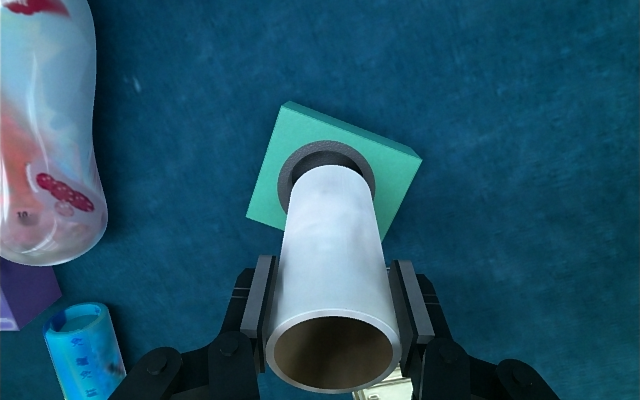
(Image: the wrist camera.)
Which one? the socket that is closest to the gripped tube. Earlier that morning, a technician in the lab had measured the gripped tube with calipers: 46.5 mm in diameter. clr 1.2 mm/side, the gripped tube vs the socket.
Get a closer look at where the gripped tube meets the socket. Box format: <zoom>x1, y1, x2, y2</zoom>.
<zoom>150, 40, 480, 370</zoom>
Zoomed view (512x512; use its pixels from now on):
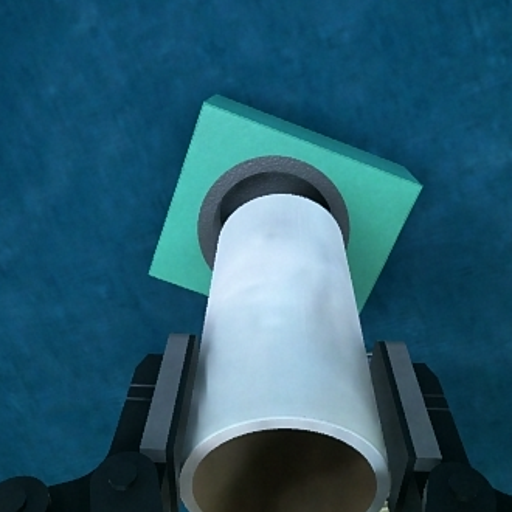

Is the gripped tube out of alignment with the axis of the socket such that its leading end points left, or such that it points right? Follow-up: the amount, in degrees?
2° left

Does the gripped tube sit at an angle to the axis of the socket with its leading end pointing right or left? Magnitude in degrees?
2° left

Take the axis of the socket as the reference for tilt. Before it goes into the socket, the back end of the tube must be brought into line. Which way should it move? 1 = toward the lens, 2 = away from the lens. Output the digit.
1

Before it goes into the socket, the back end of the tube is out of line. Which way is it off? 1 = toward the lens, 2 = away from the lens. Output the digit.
2
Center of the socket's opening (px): (273, 232)
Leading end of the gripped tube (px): (280, 250)
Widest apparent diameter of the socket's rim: 122 px
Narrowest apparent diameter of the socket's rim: 116 px
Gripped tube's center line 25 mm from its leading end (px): (281, 291)
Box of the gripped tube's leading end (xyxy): [217, 194, 342, 301]
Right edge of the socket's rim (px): (334, 236)
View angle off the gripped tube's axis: 32°
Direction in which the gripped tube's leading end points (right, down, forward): [0.02, -0.53, 0.85]
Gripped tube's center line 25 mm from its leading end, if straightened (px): (279, 277)
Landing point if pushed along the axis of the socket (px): (281, 235)
